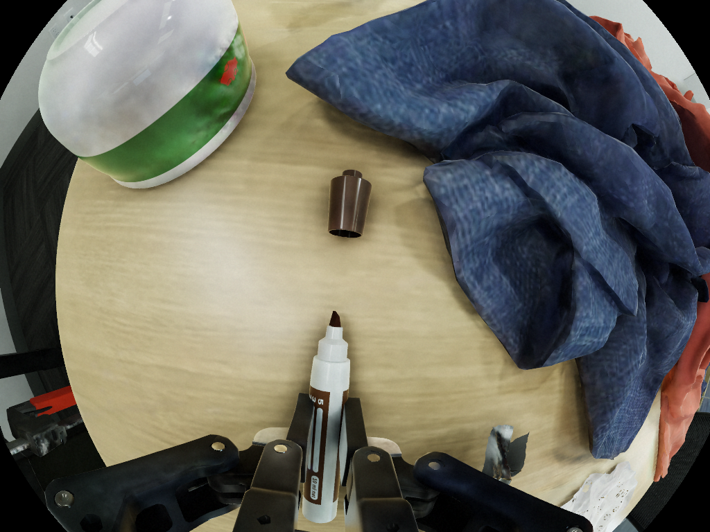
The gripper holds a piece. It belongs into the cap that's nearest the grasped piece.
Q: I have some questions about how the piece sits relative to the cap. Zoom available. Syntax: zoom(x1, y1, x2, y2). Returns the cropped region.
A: zoom(240, 160, 440, 360)
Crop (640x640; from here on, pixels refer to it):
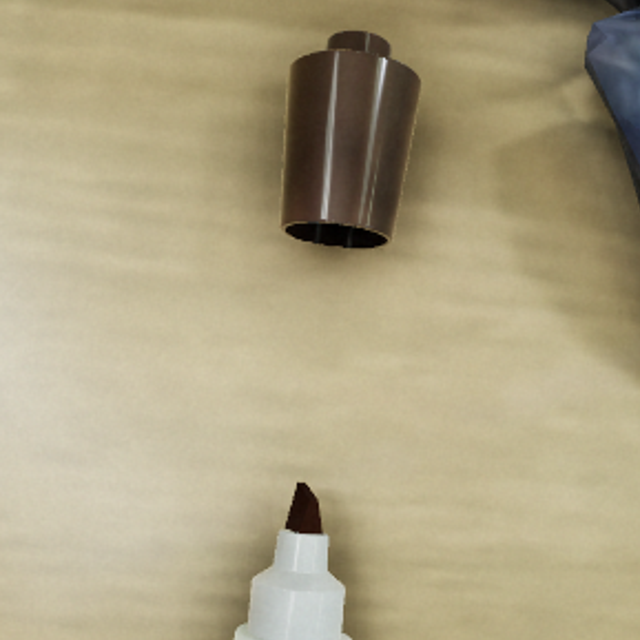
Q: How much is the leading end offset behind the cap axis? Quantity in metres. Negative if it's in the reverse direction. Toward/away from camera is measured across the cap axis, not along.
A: 0.0020
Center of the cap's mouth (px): [336, 235]
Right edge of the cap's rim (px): [388, 241]
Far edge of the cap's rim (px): [335, 246]
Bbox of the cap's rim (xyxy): [285, 222, 387, 247]
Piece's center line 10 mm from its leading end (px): [299, 557]
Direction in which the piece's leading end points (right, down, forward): [0.10, -0.99, 0.12]
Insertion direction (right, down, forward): [0.11, -0.99, 0.11]
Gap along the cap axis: 0.0333 m
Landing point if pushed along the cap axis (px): [334, 238]
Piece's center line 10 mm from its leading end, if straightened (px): [299, 556]
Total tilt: 1 degree
